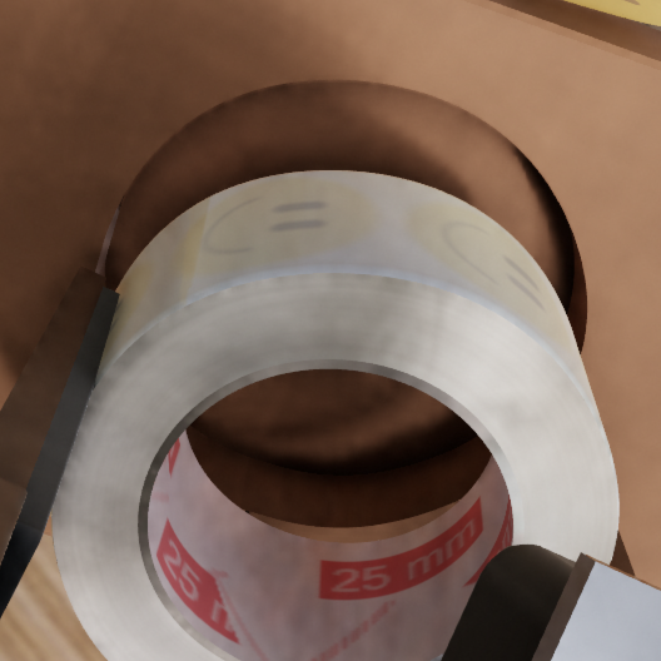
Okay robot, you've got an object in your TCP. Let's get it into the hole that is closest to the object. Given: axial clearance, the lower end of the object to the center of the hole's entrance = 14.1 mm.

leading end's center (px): [330, 398]
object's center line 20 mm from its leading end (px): [326, 481]

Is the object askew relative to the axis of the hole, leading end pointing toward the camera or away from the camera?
toward

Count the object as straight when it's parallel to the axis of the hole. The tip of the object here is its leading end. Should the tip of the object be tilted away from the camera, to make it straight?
Yes

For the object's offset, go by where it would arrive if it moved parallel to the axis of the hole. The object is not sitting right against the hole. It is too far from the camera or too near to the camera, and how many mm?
Too far from the camera, by 5.2 mm.
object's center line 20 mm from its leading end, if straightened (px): [325, 478]
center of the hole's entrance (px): [333, 318]
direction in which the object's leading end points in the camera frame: [0.04, -0.43, 0.90]
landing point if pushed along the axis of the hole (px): [333, 350]
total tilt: 2°
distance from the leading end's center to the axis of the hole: 0.0052 m
